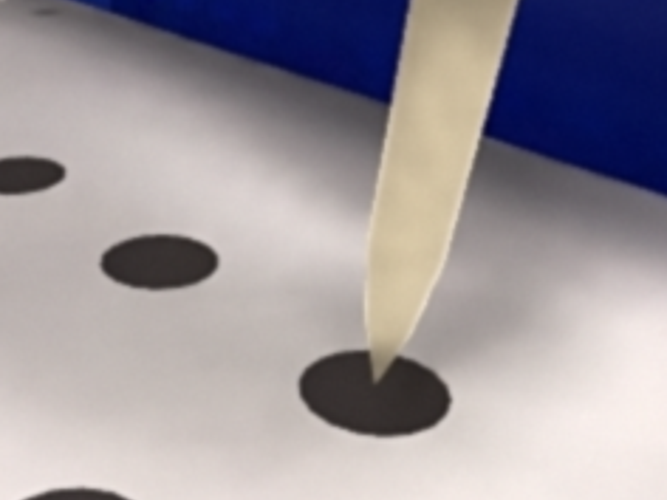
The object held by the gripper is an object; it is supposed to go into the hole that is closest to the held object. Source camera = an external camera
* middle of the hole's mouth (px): [373, 391]
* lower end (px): [375, 384]
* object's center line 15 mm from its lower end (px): [419, 192]
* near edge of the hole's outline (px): [372, 437]
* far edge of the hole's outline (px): [374, 350]
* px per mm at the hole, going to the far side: 8.4
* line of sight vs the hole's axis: 57°
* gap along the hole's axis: 0.4 mm
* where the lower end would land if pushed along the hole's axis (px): [374, 390]
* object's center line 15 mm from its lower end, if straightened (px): [379, 179]

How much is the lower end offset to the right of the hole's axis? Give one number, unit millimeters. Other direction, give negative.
0.1

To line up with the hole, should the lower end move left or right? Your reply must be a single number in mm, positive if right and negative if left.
-0.1

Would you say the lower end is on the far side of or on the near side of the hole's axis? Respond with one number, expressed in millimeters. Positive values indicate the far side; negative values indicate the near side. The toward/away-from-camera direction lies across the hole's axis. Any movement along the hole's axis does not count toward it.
0.1

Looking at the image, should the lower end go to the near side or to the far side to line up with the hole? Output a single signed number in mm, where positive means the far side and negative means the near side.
-0.1

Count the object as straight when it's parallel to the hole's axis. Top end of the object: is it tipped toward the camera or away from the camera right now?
toward

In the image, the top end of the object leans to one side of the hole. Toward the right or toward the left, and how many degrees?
Toward the right, 9°

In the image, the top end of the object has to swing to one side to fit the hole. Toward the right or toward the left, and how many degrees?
Toward the left, 9°
